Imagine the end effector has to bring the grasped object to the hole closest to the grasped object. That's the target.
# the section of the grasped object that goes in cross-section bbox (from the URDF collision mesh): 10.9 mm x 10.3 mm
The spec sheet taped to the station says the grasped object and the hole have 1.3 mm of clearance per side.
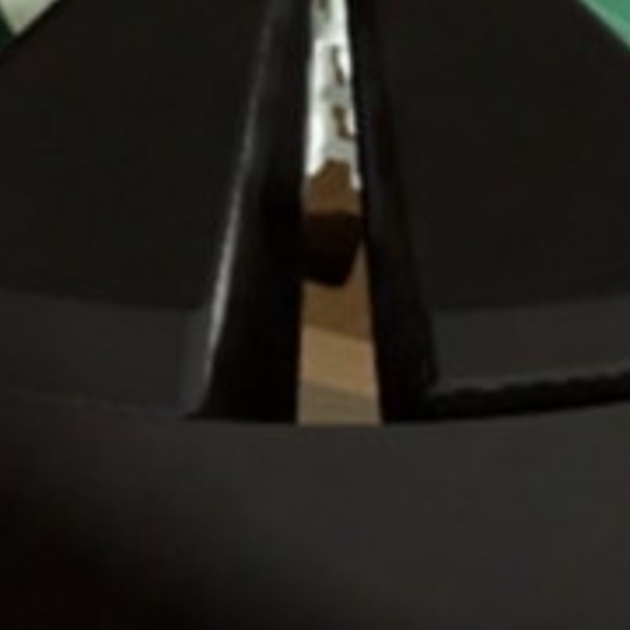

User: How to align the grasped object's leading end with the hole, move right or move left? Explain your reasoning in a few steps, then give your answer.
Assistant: Leading end at x=345, y=167, hole at x=317, y=243
Gap along the axis ≈ 16.9 mm
Pushed straight in, it lands at x=351, y=208
Its miss has a component of 40.1 px right
Scale that way ≈ 6.59 px/mm
Offset = 40.1 / 6.59 = 6.1 mm
Final answer: left
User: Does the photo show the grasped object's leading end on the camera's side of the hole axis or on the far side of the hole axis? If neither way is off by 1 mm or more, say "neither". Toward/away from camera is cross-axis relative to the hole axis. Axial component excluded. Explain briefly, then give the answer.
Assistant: Leading end at x=345, y=167, hole at x=317, y=243
Gap along the axis ≈ 16.9 mm
Pushed straight in, it lands at x=351, y=208
Its miss has a component of 30.4 px away from the camera
Scale that way ≈ 5.61 px/mm
Offset = 30.4 / 5.61 = 5.4 mm
Final answer: far side
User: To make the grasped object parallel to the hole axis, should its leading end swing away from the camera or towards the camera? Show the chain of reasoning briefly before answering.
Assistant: If it were straight, the grasped object would be seen about 24° from end-on
It's seen about 36° from end-on
Its back end leans 36 - 24 = 12° away from the camera, so its leading end points towards the camera
Final answer: away
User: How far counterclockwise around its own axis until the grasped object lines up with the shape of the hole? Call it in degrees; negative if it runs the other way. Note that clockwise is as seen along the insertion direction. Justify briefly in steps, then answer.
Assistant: Across its leading end, its midline runs from x=312, y=157 to x=380, y=176
Matched to the hole, that would run from x=311, y=159 to x=381, y=174
So it's rolled about 4° clockwise
Final answer: +4
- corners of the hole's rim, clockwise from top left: x=291, y=196, x=371, y=217, x=345, y=291, x=262, y=268
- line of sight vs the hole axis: 20 deg
